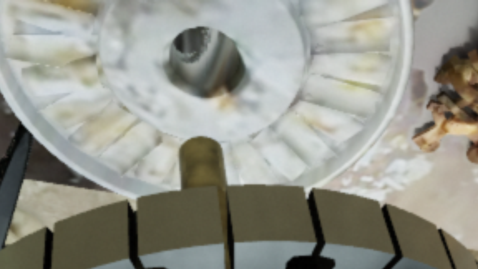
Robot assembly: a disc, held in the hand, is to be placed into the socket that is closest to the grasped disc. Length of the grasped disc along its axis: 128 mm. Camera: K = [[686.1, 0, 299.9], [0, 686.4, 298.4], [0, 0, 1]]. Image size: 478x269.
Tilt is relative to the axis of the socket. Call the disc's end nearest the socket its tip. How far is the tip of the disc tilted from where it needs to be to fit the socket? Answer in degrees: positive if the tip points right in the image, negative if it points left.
-7°
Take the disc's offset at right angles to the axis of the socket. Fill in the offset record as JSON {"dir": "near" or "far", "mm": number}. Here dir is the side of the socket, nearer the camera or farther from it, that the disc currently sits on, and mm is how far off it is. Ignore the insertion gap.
{"dir": "far", "mm": 7}
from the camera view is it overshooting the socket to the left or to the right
to the right
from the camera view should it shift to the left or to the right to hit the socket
to the left
